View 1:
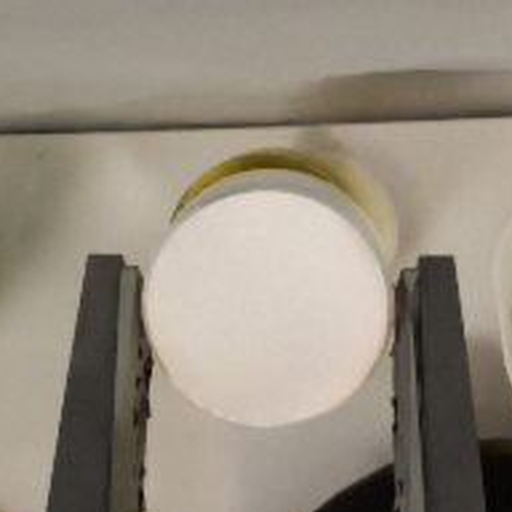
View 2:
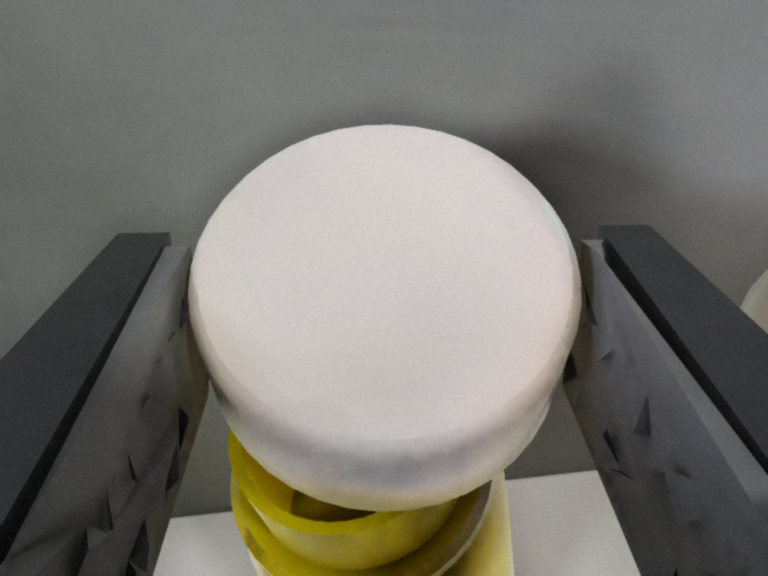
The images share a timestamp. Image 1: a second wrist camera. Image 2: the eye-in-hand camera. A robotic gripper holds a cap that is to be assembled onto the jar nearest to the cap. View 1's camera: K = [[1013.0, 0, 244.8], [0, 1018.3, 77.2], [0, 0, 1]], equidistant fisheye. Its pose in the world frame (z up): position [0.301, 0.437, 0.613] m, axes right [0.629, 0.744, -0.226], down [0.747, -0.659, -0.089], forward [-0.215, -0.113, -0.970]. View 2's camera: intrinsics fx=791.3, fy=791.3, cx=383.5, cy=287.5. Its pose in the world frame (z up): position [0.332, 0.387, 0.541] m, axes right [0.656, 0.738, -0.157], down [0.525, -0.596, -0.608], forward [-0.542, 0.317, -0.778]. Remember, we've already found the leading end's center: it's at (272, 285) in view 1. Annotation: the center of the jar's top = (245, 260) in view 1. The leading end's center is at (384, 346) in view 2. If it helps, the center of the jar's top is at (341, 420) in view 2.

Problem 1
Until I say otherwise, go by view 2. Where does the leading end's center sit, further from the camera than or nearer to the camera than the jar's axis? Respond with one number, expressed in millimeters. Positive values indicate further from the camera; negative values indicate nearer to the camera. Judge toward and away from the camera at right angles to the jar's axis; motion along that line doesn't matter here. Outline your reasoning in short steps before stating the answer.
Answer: View 2: leading end at (384, 346), jar at (341, 420)
View 1: leading end at (272, 285), jar at (245, 260)
Let g be the gap along the axis, d the offset away from view 2's camera, and s the offset to the right in view 2
s ≈ 6.6 mm
In view 2 it looks 4.6 mm out along the axis: 0.51 g + 0.86 d - 0.06 s = 4.6
In view 1 it looks 4.3 mm across the axis (down is positive): -1.0 d + 0.09 s = 4.3
Solving: g = 16.0 mm, d = -3.7 mm
=> -3.7
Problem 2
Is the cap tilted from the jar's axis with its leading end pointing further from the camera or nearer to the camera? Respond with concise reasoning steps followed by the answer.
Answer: Leading end at (384, 346)
10 mm back along its center line: (384, 289)
If it were straight, that would be at (366, 279)
The difference has a component of 14.1 px nearer to the camera
At about 9.45 px/mm, that's 14.1 / 9.45 = 1.5 mm
Its back end leans asin(1.5 / 10) = 9° that way, so its leading end points further from the camera
=> further
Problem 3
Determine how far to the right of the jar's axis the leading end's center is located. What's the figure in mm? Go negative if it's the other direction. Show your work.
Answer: Leading end at (384, 346), jar at (341, 420)
Gap along the axis ≈ 16.1 mm
Pushed straight on, it lands at (408, 428)
Its miss has a component of 60.5 px to the right
Scale that way ≈ 9.15 px/mm
Offset = 60.5 / 9.15 = 6.6 mm
=> 6.6
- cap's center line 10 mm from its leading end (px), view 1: (268, 302)
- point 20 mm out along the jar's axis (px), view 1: (211, 273)
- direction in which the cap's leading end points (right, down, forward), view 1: [0.07, -0.02, 1.00]
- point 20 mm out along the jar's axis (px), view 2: (297, 315)
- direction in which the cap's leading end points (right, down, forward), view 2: [0.00, 0.53, 0.85]
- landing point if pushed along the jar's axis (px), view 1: (294, 273)
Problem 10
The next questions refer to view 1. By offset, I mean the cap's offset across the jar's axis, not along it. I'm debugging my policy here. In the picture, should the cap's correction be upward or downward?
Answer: Upward
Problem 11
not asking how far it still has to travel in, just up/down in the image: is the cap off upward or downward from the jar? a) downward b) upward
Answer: a
